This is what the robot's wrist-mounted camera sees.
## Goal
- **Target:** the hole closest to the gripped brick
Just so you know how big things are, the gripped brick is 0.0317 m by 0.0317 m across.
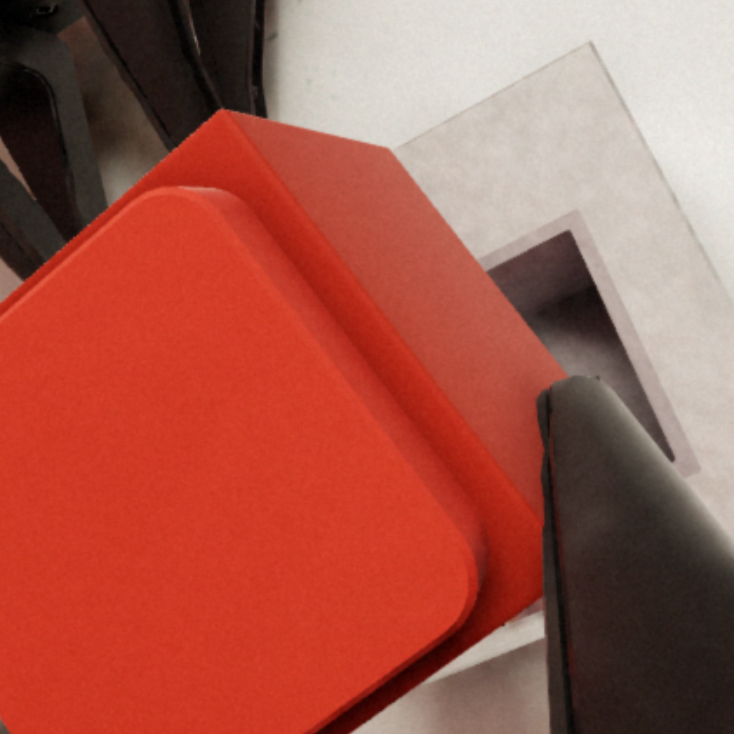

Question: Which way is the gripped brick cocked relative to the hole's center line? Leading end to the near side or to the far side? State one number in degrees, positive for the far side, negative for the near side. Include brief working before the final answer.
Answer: Leading end at (363, 375)
30 mm back along its center line: (239, 459)
If it were straight, that would be at (162, 286)
The difference has a component of 120.8 px to the near side
At about 11.49 px/mm, that's 120.8 / 11.49 = 10.5 mm
Its back end leans asin(10.5 / 30) = 20° that way, so its leading end points to the far side
Answer: +20
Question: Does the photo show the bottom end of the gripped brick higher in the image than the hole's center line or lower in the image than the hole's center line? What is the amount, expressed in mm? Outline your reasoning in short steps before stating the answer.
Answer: Leading end at (363, 375), hole at (504, 390)
Gap along the axis ≈ 34.0 mm
Pushed straight in, it lands at (487, 429)
Its miss has a component of 42.4 px toward the bottom of the picture
Scale that way ≈ 7.88 px/mm
Offset = 42.4 / 7.88 = 5.4 mm
Answer: 5.4 mm lower
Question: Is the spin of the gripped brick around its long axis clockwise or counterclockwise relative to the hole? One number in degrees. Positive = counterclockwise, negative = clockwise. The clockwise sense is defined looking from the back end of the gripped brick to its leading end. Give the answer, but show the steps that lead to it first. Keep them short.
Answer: Across its leading end, its midline runs from (266, 246) to (464, 508)
Matched to the hole, that would run from (293, 229) to (435, 525)
So it's rolled about 12° counterclockwise
Answer: +12
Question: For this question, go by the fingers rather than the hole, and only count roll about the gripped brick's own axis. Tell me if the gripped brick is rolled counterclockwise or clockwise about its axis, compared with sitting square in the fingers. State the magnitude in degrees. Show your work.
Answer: Across its leading end, its midline runs from (266, 246) to (464, 508)
Square in the fingers, that would run from (294, 228) to (433, 526)
So it's rolled about 13° counterclockwise
Answer: 13 degrees counterclockwise
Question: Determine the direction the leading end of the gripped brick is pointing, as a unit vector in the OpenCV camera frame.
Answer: [0.20, -0.01, 0.98]
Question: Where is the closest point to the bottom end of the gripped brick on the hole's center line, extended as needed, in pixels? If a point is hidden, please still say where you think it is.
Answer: (386, 324)
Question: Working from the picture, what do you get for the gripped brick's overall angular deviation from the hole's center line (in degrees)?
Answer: 26
